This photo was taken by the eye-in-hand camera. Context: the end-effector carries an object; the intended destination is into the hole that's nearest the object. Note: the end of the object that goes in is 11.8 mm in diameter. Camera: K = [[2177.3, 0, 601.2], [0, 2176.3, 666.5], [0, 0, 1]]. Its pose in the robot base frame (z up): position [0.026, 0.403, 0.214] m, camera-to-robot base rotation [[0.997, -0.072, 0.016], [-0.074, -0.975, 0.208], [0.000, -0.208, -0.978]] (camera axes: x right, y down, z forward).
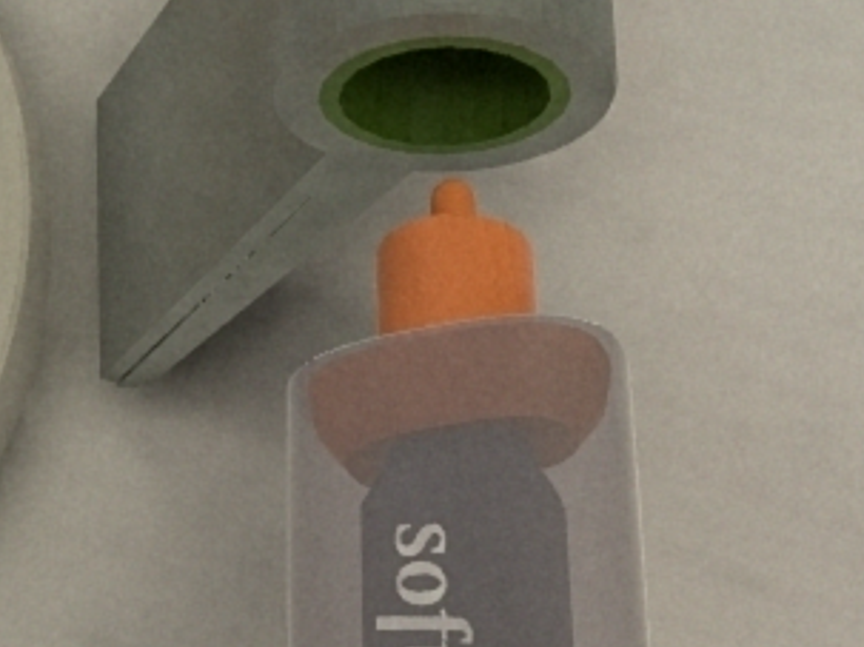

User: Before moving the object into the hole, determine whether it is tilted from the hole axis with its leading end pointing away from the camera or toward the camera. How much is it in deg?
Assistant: Away, 11 degrees
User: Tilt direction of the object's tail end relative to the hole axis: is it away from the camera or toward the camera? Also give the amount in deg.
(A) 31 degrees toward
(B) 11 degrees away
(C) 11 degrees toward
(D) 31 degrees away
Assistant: C
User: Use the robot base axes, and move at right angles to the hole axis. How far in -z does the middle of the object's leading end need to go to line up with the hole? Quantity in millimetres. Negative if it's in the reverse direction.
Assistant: -0.4
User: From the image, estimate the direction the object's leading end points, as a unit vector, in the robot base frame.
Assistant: [0.01, 0.98, -0.19]
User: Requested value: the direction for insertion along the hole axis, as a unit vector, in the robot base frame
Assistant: [0.01, 1.00, 0.00]
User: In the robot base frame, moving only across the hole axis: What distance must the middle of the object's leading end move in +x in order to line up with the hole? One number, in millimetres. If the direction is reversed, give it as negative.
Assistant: -0.2
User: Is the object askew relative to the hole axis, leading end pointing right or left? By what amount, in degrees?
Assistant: Right, 1 degree
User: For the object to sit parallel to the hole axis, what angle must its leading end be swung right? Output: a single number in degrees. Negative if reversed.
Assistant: -1
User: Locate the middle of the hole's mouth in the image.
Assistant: (445, 98)
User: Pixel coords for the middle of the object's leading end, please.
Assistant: (452, 183)
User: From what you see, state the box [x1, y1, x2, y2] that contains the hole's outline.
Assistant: [339, 47, 549, 145]
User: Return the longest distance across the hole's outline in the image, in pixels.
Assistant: 210 px
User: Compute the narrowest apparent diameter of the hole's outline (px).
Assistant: 98 px
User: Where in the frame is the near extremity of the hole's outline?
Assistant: (442, 46)
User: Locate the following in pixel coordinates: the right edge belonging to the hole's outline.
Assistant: (551, 94)
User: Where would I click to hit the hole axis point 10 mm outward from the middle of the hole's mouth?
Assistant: (451, 221)
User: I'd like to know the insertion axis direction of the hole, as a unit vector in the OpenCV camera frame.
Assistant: [-0.06, -0.98, 0.21]
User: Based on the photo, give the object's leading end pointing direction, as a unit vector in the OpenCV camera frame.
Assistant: [-0.06, -0.92, 0.39]
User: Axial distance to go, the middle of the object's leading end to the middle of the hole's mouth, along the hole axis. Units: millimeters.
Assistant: 6.8 mm
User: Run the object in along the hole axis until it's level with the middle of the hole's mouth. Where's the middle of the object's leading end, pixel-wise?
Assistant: (448, 100)
